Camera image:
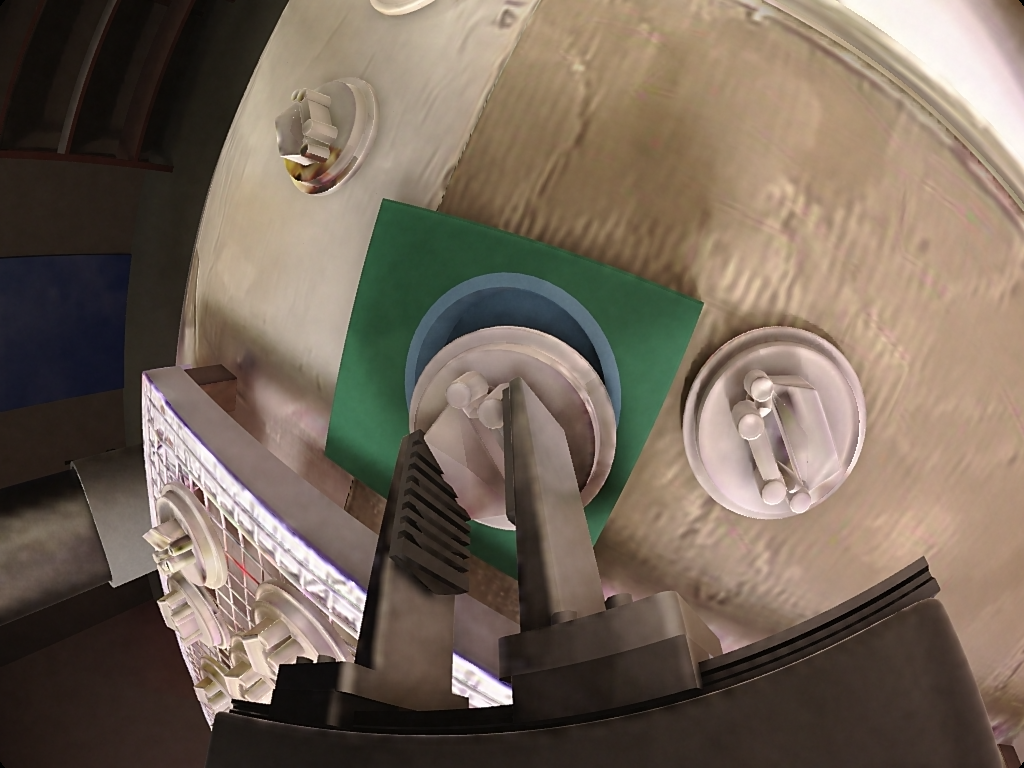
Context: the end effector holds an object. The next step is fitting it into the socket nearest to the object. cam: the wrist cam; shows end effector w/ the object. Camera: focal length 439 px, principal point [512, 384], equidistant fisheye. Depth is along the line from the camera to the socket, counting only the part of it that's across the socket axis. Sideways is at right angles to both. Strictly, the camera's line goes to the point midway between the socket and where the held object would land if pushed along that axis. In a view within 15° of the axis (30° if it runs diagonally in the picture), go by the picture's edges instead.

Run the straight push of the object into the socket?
No. Tilt the object's tail end 7.0° toward the top of the picture and 7.7° away from the viewer, pivoting on its leading end. Move the object 13 mm toward the top of the picture and 2 mm away from the viewer. Then guide it straight in.
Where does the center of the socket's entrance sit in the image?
[500, 394]
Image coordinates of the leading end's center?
[509, 431]
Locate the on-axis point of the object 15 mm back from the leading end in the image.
[497, 447]
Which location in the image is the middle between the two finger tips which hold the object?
[482, 436]
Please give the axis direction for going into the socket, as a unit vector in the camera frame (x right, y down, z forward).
[0.41, -0.14, 0.90]
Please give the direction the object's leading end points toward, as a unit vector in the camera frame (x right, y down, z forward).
[0.24, -0.20, 0.95]
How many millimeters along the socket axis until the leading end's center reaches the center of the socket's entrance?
10 mm
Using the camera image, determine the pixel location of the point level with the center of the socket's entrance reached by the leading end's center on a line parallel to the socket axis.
[521, 425]
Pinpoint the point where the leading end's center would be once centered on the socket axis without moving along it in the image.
[487, 399]
